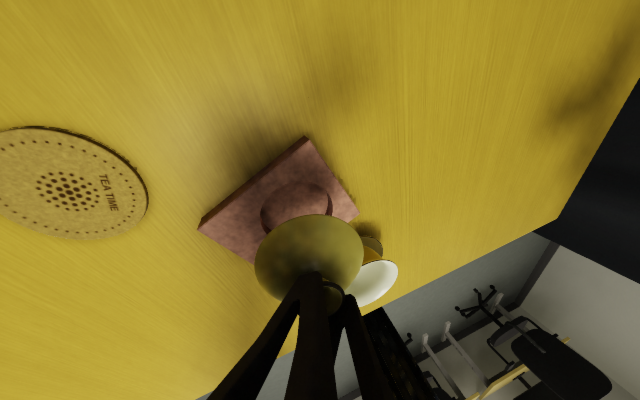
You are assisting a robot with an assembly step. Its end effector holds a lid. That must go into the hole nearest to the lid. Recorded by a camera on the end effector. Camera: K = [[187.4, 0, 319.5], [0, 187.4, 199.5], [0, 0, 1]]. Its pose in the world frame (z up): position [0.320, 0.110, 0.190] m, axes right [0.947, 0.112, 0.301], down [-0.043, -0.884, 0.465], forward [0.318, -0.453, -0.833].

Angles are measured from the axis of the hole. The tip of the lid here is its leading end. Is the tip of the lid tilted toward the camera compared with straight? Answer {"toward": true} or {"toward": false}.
{"toward": false}
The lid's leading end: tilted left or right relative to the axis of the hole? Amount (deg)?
right, 4.6 deg
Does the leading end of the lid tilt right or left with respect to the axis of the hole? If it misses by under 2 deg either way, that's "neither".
right
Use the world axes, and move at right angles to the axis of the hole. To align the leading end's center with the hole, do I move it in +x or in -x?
+x
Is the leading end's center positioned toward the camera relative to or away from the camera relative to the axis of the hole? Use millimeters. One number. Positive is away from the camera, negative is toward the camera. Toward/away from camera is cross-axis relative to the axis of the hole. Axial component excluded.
-12
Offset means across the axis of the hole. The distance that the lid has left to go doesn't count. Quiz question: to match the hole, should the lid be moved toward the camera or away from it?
Away from it
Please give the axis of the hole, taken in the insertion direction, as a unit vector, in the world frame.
[0.00, 0.00, -1.00]
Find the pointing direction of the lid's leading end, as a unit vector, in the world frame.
[0.12, -0.10, -0.99]
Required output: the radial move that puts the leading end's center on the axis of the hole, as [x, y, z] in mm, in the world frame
[7.4, -10.3, 0.0]
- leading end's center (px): (311, 262)
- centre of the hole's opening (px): (298, 215)
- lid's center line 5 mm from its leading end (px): (312, 267)
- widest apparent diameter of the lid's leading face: 110 px
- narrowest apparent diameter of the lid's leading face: 86 px
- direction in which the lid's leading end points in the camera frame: [-0.19, -0.37, 0.91]
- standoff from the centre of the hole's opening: 77 mm
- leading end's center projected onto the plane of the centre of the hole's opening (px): (292, 207)
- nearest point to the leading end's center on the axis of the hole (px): (320, 271)
